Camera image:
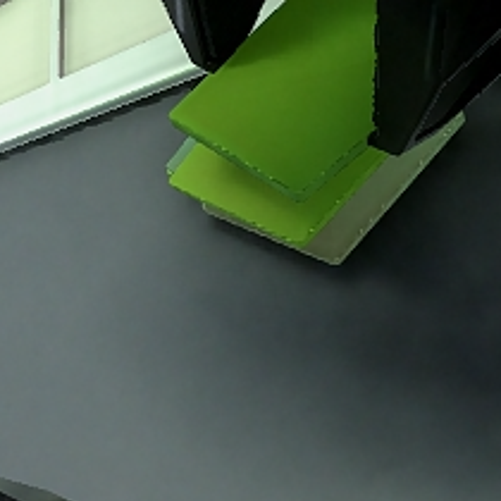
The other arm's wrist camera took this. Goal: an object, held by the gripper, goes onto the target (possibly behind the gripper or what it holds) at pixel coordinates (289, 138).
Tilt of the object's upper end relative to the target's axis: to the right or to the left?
right

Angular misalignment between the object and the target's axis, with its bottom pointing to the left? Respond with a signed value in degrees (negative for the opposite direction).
+8

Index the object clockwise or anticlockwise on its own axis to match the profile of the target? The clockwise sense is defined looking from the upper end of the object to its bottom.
anticlockwise

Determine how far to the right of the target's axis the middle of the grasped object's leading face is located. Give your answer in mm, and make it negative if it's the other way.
+5

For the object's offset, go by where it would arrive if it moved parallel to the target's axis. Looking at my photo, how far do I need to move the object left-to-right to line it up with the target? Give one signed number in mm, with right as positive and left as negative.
-5 mm

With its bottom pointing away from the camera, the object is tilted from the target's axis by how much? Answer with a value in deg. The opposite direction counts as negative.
-5

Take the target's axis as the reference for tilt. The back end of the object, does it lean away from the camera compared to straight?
Yes

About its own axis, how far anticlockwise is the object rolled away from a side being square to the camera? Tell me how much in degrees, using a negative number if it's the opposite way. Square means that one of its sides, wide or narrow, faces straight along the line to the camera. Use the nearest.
+35

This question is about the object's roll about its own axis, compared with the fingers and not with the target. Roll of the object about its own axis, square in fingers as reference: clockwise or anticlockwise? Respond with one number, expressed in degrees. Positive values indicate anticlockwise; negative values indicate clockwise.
0
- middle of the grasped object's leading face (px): [312, 89]
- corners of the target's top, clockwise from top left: [279, 35], [446, 82], [299, 245], [165, 182]
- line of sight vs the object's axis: 35°
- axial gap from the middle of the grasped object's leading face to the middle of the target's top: 13 mm
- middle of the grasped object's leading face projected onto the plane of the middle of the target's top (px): [329, 124]
